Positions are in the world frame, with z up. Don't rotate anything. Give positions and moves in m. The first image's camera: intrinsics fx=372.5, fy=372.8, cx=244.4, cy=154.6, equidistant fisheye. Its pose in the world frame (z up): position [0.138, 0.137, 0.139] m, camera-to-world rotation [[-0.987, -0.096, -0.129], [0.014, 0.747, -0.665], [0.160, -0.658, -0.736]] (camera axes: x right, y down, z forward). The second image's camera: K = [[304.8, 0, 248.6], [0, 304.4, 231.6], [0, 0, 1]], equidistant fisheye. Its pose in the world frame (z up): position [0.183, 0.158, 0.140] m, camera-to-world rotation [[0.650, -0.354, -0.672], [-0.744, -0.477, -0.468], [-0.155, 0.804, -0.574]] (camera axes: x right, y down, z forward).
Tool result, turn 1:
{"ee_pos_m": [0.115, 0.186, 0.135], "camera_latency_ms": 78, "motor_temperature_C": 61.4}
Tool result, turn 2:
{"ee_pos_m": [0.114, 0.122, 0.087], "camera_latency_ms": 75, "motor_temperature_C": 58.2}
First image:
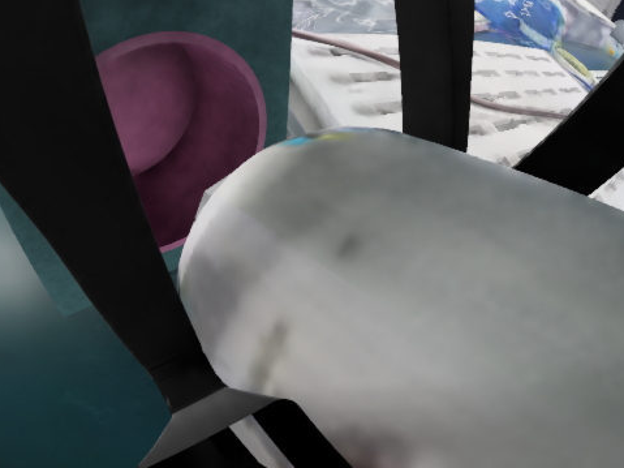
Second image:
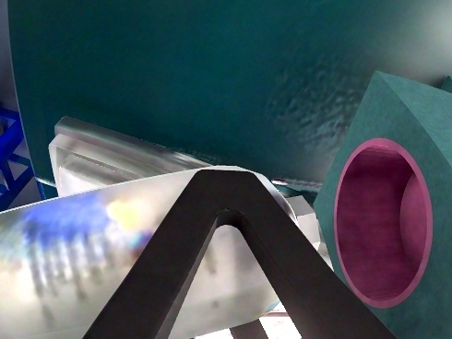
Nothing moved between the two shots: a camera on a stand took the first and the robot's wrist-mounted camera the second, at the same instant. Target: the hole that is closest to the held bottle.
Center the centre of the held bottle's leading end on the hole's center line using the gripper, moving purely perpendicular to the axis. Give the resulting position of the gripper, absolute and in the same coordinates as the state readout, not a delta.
[0.118, 0.124, 0.089]

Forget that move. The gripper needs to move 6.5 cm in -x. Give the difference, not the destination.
[-0.065, 0.000, 0.000]
